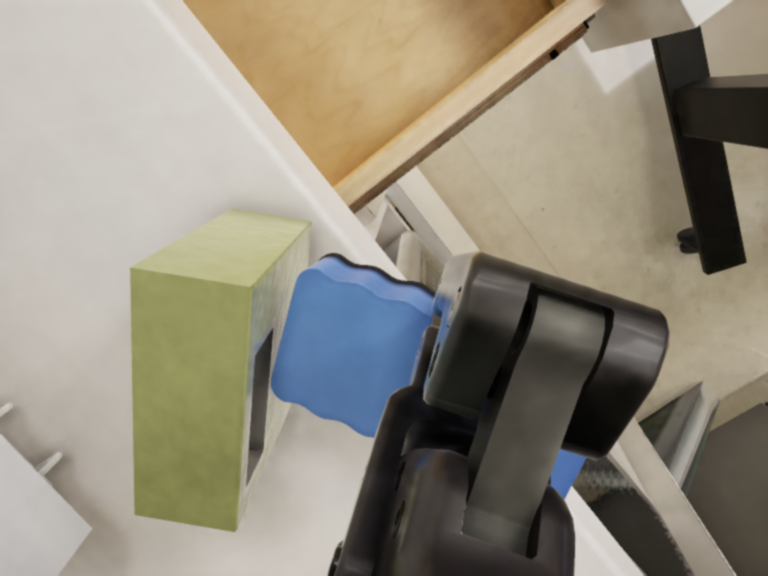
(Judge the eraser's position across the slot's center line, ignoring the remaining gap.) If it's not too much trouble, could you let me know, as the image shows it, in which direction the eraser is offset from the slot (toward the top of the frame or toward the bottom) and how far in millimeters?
Toward the top of the frame, 32 mm
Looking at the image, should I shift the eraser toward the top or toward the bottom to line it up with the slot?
Shift it toward the bottom of the image.
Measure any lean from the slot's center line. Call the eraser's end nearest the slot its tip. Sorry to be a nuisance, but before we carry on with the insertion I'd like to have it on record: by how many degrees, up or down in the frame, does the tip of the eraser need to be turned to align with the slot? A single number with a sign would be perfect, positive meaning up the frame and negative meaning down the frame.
-12.3°
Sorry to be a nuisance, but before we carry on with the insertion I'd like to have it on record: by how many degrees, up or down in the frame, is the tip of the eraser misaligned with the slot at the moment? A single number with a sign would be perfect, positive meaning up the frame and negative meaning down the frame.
+12.3°
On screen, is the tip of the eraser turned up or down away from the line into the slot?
up
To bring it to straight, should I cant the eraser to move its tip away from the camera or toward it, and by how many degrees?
Tip toward the camera, 4.8°
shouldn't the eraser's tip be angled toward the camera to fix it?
yes
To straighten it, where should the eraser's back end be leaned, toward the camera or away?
It should be leaned away from the camera.
